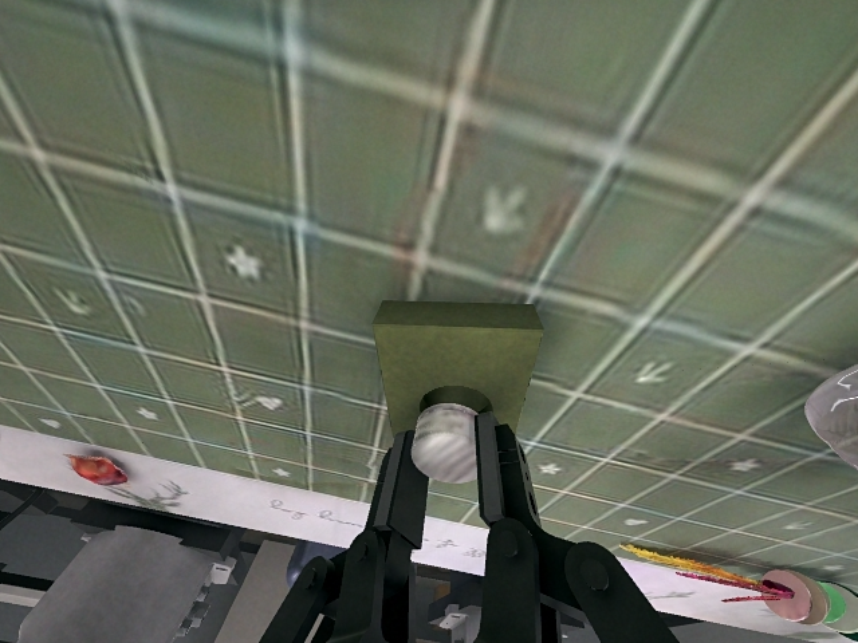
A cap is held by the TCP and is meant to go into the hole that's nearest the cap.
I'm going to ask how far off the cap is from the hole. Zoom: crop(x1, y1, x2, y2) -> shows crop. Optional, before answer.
crop(380, 360, 520, 500)
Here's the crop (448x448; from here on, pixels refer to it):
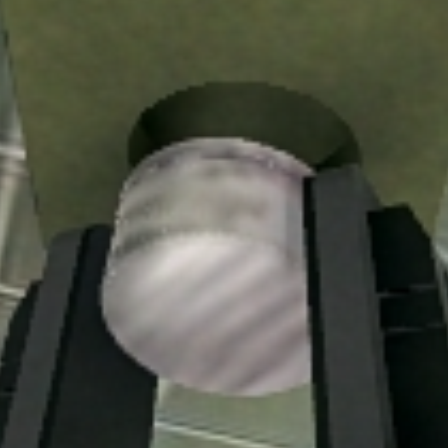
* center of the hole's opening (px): (242, 161)
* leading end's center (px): (229, 219)
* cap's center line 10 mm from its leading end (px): (224, 282)
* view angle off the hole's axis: 53.3 degrees
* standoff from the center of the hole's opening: 10 mm
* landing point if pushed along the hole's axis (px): (231, 160)

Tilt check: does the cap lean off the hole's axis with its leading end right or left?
right

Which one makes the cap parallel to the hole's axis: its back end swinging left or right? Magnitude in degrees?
2.6 degrees right

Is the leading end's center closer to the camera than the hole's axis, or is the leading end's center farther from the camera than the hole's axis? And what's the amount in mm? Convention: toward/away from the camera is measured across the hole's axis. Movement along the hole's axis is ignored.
0 mm

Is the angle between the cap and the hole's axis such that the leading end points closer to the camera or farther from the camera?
farther
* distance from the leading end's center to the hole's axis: 2 mm
